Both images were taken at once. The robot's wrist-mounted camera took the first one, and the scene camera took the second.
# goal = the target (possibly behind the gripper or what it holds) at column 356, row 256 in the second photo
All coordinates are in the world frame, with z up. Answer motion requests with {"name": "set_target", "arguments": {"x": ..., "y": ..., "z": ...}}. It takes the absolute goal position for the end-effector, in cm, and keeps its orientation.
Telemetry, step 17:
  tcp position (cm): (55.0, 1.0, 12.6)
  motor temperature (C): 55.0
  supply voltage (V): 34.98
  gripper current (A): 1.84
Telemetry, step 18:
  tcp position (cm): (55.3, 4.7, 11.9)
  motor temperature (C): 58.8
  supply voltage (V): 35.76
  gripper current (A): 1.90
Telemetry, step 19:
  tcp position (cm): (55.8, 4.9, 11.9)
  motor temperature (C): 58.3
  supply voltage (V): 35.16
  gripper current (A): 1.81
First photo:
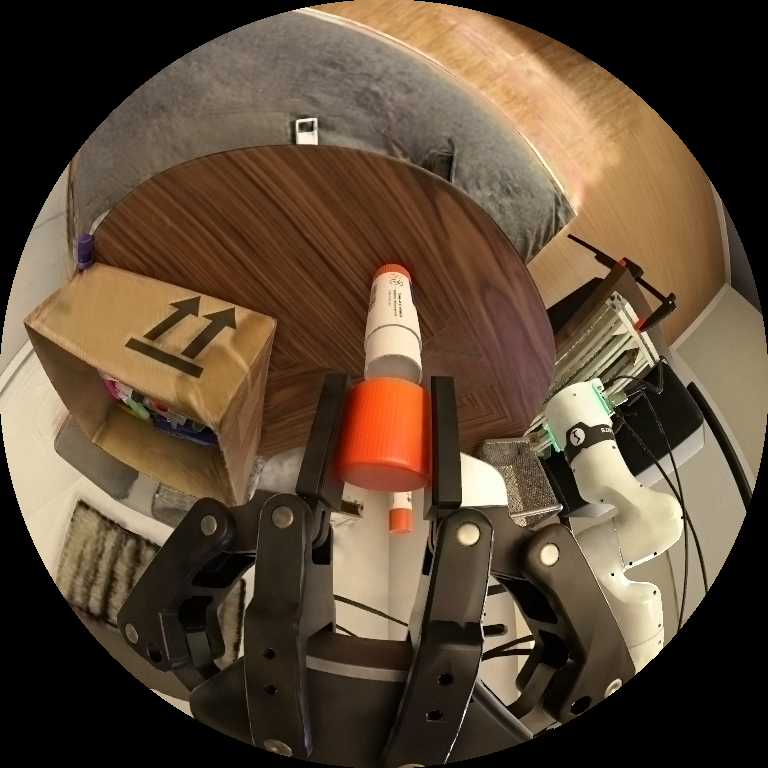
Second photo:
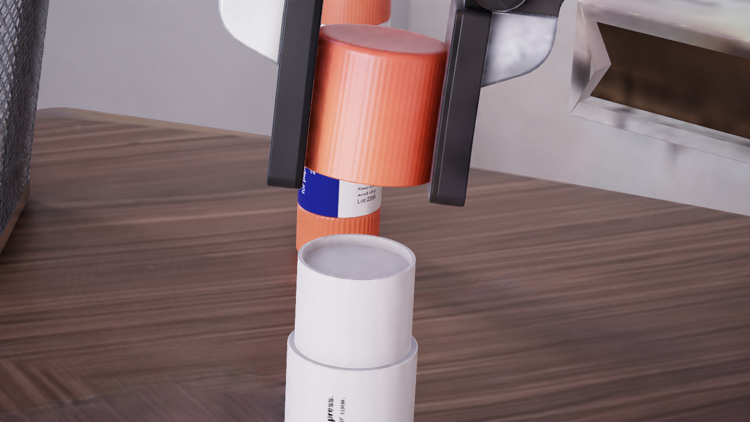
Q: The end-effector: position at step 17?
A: (55.0, 1.0, 12.6)
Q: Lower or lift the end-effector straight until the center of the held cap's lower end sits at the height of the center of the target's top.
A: {"name": "set_target", "arguments": {"x": 55.8, "y": 4.9, "z": 9.6}}
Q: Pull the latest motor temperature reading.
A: 58.3 C
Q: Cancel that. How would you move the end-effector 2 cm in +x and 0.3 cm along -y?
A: {"name": "set_target", "arguments": {"x": 57.8, "y": 4.6, "z": 11.9}}
